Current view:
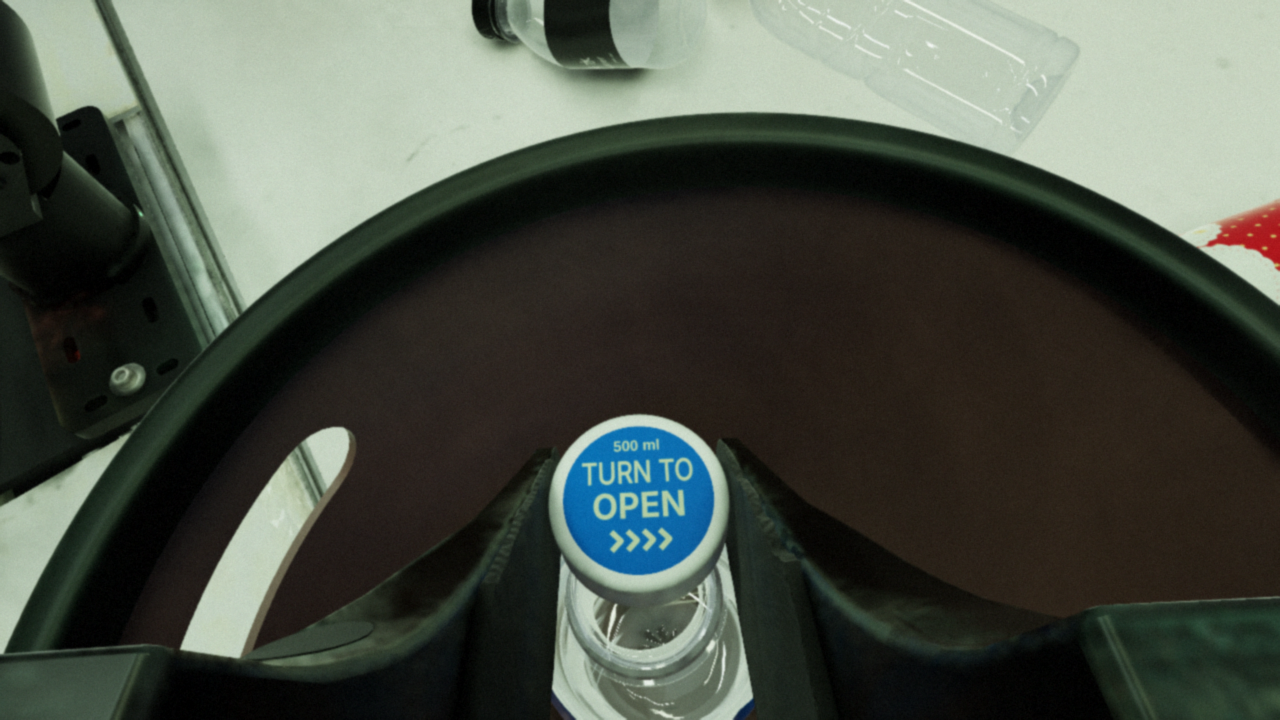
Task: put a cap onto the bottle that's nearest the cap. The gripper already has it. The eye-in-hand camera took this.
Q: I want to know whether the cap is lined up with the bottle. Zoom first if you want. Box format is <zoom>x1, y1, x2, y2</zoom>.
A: <zoom>480, 290, 870, 680</zoom>
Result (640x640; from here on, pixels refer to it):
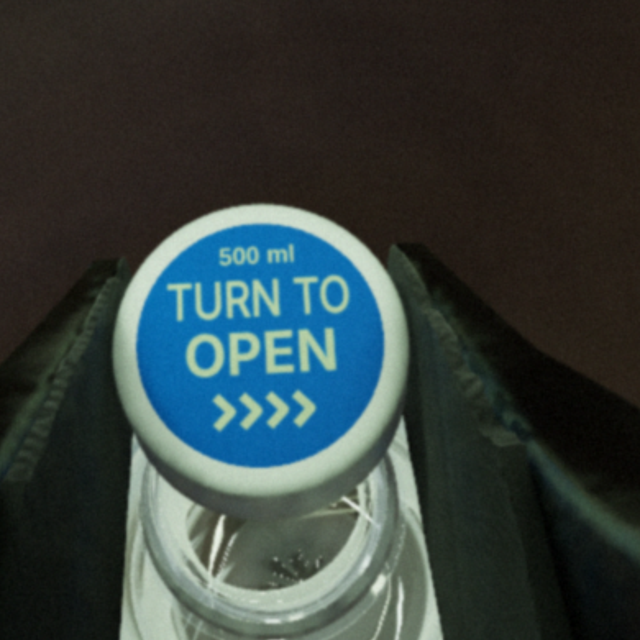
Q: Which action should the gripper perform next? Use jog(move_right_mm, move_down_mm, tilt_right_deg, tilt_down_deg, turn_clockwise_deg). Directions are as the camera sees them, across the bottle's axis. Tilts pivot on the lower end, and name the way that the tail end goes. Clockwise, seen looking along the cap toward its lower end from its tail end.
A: jog(-0.4, 11.4, -1, 0, 0)
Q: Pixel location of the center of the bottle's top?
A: (262, 483)
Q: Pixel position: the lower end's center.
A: (265, 375)
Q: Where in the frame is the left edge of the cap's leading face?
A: (124, 376)
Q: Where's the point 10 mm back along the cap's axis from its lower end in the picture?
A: (261, 352)
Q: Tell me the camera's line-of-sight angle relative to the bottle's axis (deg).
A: 9 deg
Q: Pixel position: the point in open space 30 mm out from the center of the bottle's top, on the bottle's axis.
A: (242, 433)
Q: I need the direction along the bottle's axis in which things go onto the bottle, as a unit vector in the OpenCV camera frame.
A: [0.06, 0.41, 0.91]
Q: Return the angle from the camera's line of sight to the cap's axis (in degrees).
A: 13 deg
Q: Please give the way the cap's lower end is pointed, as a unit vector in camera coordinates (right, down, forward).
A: [0.04, 0.42, 0.91]
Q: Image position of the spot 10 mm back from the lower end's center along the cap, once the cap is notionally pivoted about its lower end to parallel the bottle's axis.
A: (259, 353)
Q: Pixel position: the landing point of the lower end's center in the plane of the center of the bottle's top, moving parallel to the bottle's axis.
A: (265, 377)
